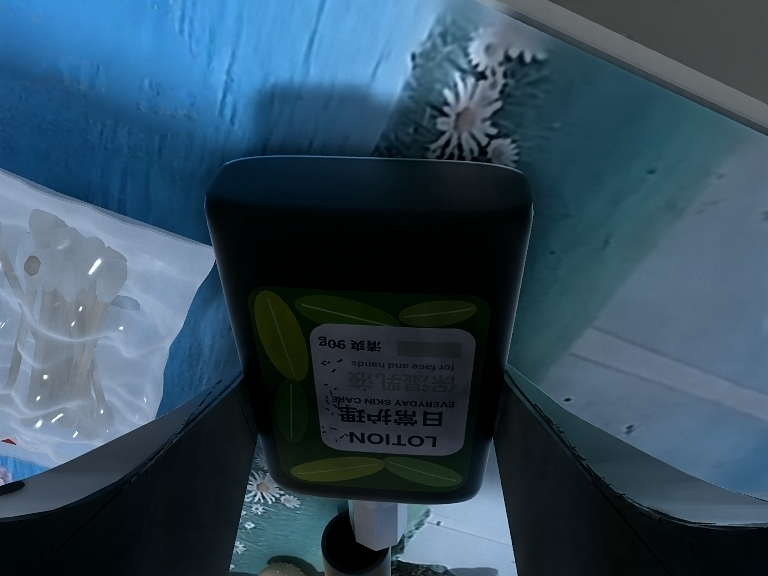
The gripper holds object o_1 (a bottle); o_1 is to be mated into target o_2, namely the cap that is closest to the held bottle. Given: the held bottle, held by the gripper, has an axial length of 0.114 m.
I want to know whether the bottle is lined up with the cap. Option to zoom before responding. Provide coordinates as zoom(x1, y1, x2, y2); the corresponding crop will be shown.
zoom(260, 346, 490, 576)
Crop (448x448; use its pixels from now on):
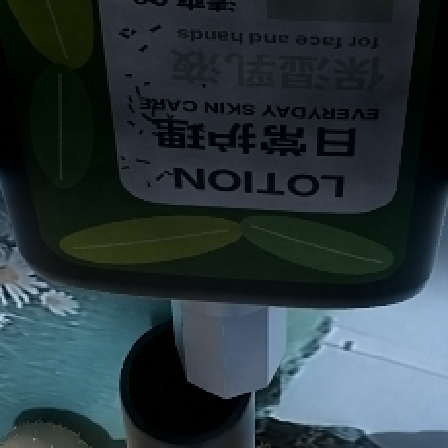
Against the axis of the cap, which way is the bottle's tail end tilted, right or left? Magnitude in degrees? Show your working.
Leading end at [230, 346]
50 mm back along its center line: [224, 135]
If it were straight, that would be at [224, 133]
The difference has a component of 0.2 px right
At about 8.04 px/mm, that's 0.2 / 8.04 = 0.0 mm
Its tail end leans asin(0.0 / 50) = 0° that way
Answer: 0°
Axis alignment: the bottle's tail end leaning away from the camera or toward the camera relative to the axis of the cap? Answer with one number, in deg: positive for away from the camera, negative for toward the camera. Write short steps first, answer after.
If it were straight, the bottle would be seen about 30° from end-on
It's seen about 29° from end-on
Its tail end leans 30 - 29 = 1° toward the camera, so its leading end points away from the camera
Answer: -1
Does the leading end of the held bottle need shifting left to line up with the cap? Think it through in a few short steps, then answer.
Leading end at [230, 346], cap at [186, 379]
Gap along the axis ≈ 9.4 mm
Pushed straight in, it lands at [231, 377]
Its miss has a component of 45.3 px right
Scale that way ≈ 6.44 px/mm
Offset = 45.3 / 6.44 = 7.0 mm
Answer: Yes
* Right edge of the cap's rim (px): [245, 374]
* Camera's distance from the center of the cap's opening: 20.4 cm
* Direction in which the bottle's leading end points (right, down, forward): [0.01, 0.77, 0.64]
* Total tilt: 0°
